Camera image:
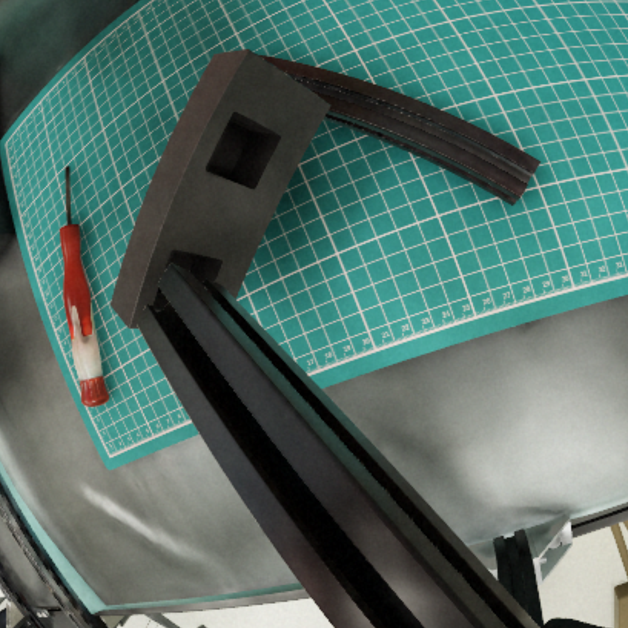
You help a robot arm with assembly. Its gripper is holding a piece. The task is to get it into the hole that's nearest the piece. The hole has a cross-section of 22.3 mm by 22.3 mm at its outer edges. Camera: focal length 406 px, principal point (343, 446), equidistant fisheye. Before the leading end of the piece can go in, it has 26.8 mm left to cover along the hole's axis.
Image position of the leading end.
(180, 304)
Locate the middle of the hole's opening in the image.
(188, 283)
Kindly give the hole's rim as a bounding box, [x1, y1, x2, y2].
[151, 249, 223, 314]
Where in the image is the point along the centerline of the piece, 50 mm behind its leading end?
(267, 417)
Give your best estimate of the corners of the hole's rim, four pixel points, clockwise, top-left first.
(172, 249), (223, 260), (202, 314), (151, 309)
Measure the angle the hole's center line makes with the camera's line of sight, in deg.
35°
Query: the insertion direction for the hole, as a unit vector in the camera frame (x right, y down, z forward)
[-0.69, -0.61, 0.40]
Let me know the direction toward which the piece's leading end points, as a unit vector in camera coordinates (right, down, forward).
[-0.60, -0.68, 0.41]
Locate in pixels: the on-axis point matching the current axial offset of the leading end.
(225, 313)
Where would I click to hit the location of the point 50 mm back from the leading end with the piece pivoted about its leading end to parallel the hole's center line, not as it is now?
(287, 400)
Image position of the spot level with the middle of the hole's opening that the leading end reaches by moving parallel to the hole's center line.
(146, 274)
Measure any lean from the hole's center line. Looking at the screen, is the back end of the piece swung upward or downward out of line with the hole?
downward
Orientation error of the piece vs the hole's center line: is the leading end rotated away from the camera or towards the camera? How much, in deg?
Away, 1°
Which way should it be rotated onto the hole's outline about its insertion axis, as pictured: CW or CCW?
CCW
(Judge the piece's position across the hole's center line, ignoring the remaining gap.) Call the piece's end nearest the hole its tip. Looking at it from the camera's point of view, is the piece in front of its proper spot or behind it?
front
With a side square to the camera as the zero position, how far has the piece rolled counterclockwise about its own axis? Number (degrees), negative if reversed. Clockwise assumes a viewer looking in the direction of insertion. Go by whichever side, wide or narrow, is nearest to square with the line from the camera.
+27
